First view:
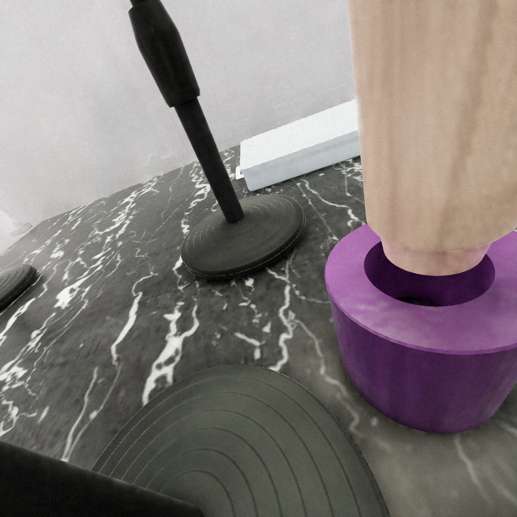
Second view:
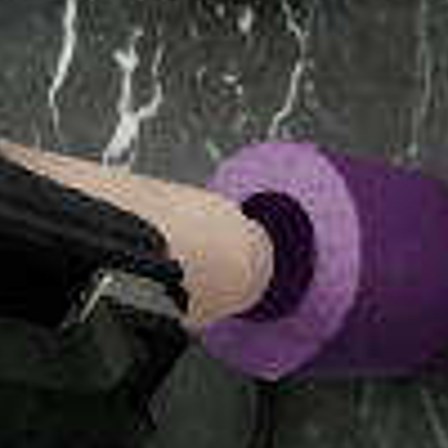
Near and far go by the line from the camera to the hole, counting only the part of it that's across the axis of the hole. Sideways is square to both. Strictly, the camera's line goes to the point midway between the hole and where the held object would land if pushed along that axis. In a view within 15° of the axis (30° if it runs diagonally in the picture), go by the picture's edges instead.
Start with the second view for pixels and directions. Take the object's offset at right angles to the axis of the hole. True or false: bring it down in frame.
False
